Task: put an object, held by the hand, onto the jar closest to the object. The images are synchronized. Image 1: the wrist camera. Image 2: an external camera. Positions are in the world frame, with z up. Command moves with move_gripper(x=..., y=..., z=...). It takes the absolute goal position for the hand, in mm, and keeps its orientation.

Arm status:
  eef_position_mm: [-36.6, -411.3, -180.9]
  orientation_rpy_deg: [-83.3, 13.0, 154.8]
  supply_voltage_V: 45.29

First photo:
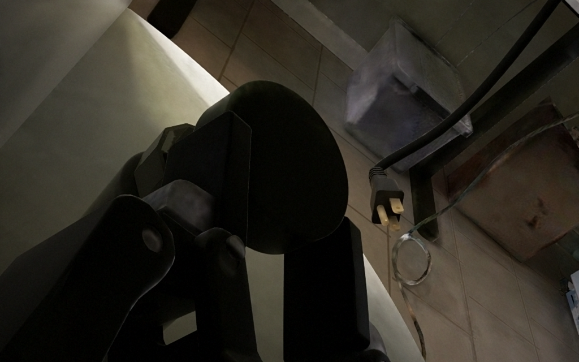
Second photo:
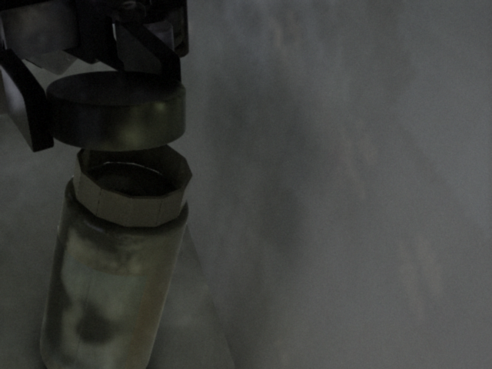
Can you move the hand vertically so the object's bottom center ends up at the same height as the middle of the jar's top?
move_gripper(x=-36.6, y=-411.3, z=-191.3)
